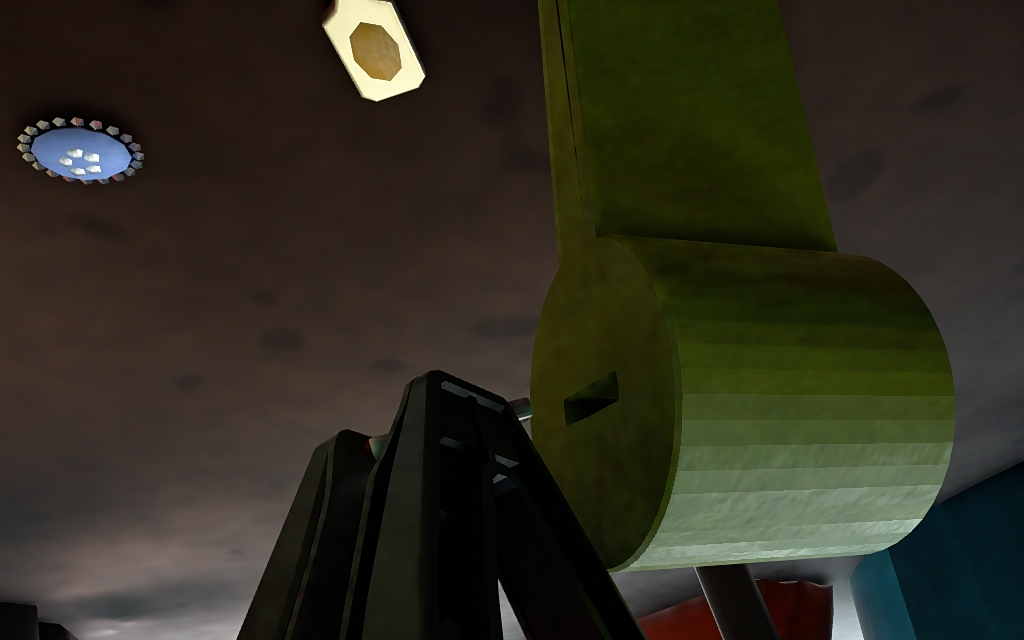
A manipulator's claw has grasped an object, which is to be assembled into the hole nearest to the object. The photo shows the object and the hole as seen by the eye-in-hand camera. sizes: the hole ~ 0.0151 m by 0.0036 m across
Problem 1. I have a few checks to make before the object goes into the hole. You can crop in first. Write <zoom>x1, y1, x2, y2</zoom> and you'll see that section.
<zoom>300, 200, 680, 580</zoom>
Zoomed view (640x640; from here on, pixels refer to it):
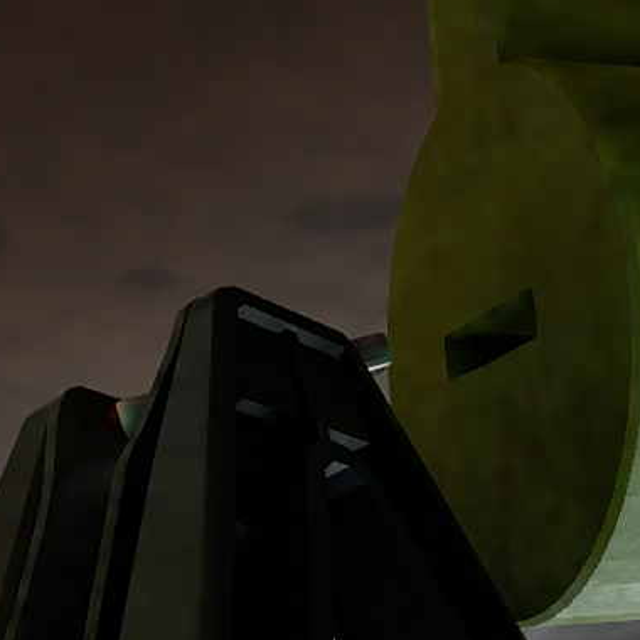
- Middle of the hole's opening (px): (487, 337)
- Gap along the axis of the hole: 7.2 mm
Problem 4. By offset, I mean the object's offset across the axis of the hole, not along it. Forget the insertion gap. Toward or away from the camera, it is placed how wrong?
Too far away from the camera
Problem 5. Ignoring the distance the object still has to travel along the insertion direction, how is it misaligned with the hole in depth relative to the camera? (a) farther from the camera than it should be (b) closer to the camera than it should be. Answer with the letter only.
a
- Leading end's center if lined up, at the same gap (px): (393, 336)
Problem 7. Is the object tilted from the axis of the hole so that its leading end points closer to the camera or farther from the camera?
Farther
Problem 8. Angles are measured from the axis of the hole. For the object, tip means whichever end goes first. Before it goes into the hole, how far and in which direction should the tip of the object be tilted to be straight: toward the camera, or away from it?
4.7° toward the camera
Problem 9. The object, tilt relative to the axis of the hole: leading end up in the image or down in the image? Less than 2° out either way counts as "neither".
Up
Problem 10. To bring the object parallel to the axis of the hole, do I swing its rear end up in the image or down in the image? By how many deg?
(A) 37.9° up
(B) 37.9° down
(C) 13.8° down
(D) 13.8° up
D
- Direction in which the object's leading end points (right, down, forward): [0.88, -0.19, 0.43]
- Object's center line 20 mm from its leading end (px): (114, 425)
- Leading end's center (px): (384, 351)
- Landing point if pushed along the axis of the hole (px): (477, 352)
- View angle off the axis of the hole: 64.5°
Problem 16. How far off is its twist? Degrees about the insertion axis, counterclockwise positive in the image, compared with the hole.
+6.3
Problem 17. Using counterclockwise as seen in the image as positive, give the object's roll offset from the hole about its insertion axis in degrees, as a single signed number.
6.3
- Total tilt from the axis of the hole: 14.5°
